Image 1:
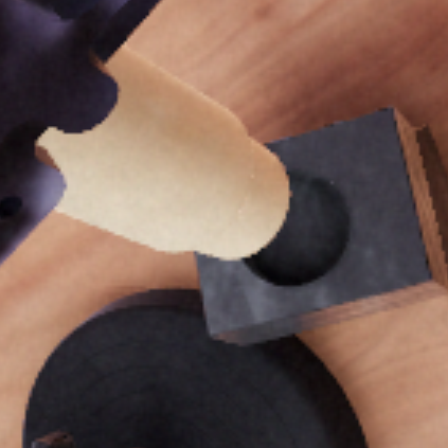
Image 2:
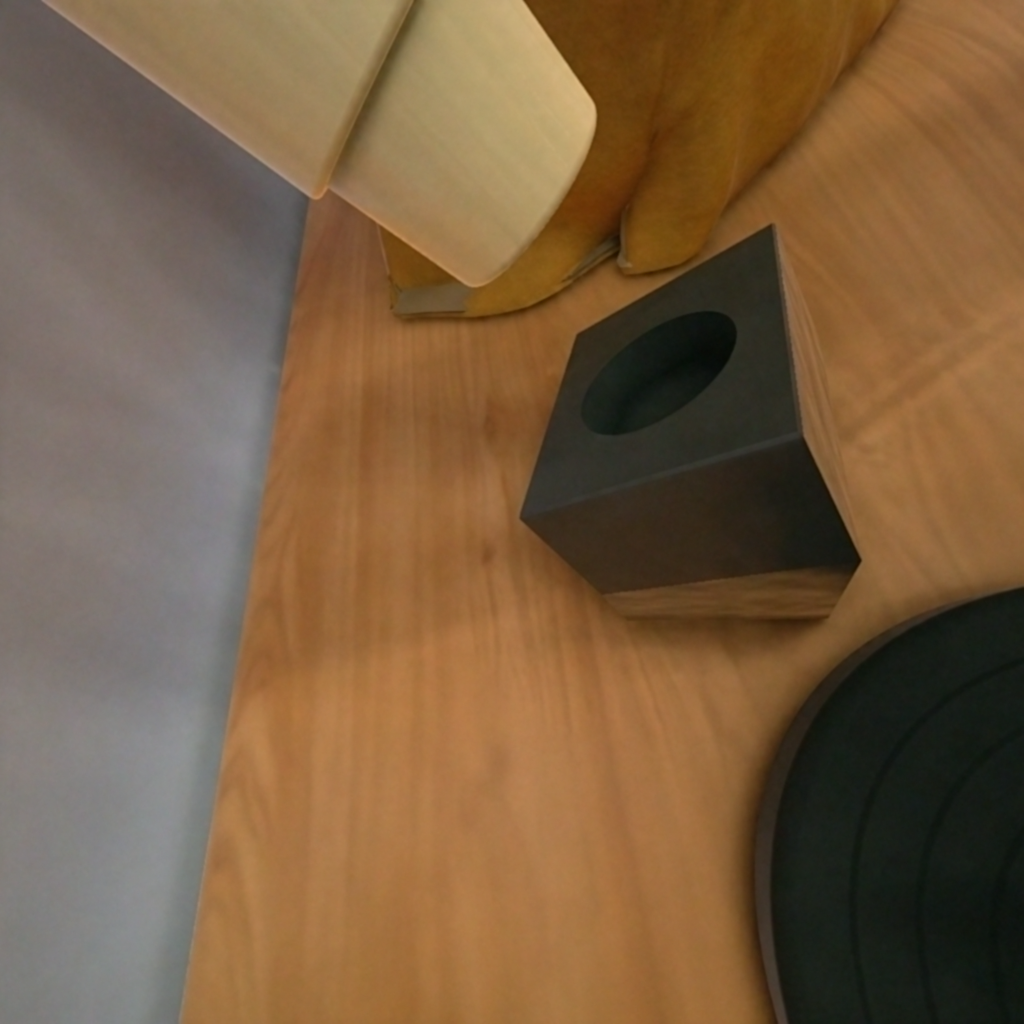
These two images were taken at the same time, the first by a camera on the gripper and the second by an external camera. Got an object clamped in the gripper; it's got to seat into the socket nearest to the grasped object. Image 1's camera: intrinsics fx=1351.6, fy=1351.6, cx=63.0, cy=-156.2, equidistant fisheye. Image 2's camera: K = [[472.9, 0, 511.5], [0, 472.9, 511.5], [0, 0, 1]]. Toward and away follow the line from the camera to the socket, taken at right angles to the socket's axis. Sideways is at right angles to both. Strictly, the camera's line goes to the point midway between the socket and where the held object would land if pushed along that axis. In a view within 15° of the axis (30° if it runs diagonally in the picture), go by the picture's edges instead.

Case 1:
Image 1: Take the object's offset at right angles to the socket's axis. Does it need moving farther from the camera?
No.

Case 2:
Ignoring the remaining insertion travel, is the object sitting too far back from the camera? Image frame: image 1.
Yes.

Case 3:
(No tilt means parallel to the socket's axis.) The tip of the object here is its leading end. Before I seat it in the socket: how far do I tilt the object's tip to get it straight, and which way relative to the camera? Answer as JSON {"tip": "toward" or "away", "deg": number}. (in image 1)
{"tip": "away", "deg": 13}

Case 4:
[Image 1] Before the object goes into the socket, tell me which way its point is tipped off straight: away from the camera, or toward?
Toward
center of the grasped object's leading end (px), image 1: (239, 202)
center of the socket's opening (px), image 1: (292, 227)
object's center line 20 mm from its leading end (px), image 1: (188, 177)
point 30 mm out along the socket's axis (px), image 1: (251, 205)
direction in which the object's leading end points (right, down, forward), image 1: [0.61, 0.45, 0.66]
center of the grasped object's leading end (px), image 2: (527, 204)
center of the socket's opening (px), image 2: (650, 371)
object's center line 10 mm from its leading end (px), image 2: (465, 143)
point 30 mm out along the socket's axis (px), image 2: (543, 207)
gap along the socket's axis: 32 mm
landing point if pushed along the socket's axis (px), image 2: (645, 381)
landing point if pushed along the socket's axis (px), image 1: (283, 226)
